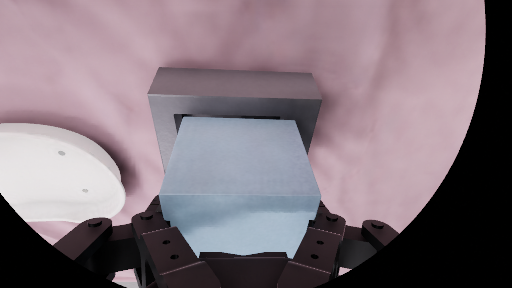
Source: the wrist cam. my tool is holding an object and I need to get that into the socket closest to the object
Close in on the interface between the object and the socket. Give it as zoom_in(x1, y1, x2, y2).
zoom_in(130, 68, 350, 288)
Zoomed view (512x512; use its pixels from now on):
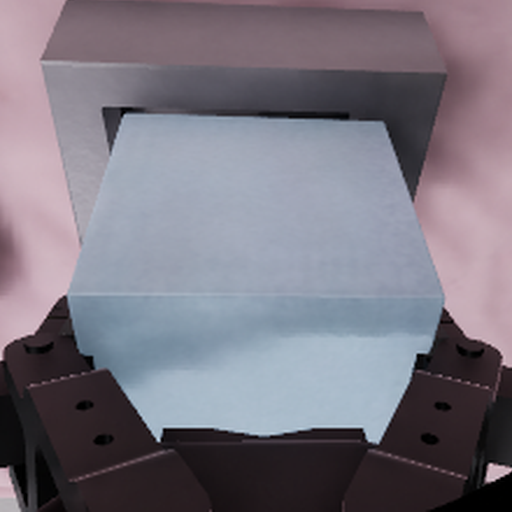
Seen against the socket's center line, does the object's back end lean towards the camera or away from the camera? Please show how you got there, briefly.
If it were straight, the object would be seen about 46° from end-on
It's seen about 38° from end-on
Its back end leans 46 - 38 = 8° towards the camera, so its leading end points away from the camera
Answer: towards
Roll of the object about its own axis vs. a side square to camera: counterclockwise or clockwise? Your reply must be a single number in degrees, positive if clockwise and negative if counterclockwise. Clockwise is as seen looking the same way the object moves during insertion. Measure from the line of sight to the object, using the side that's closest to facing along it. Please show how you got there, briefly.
Across its leading end, its midline runs from (132, 218) to (366, 222)
Square to the camera, that would run from (133, 222) to (367, 218)
So it's rolled about 3° clockwise
Answer: 3
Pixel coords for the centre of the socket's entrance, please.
(234, 205)
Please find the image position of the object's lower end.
(251, 220)
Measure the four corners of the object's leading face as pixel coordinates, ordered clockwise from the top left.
(124, 111), (384, 119), (352, 306), (140, 305)
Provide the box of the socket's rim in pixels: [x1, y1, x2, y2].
[100, 106, 365, 280]
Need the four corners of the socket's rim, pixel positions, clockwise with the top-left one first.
(100, 106), (365, 113), (336, 280), (127, 279)
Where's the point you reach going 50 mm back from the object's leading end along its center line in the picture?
(253, 349)
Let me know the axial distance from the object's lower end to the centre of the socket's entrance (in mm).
6.3 mm
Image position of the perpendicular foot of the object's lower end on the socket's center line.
(234, 220)
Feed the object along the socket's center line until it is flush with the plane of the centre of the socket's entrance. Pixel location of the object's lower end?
(251, 205)
